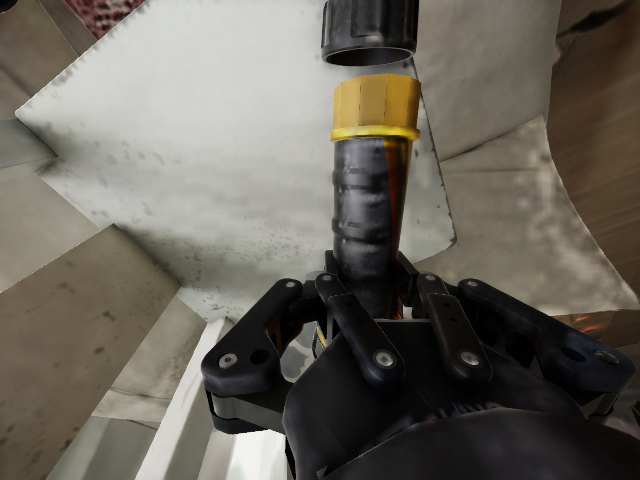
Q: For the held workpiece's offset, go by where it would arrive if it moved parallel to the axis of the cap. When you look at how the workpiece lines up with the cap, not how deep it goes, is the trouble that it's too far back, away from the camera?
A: No
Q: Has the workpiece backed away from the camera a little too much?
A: No
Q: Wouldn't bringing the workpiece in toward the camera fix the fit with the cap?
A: No
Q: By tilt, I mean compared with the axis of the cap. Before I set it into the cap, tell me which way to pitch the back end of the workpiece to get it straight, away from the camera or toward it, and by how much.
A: Away from the camera by 12°
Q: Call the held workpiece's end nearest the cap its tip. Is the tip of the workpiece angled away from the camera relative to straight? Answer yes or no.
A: yes
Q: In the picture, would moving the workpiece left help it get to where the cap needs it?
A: Yes
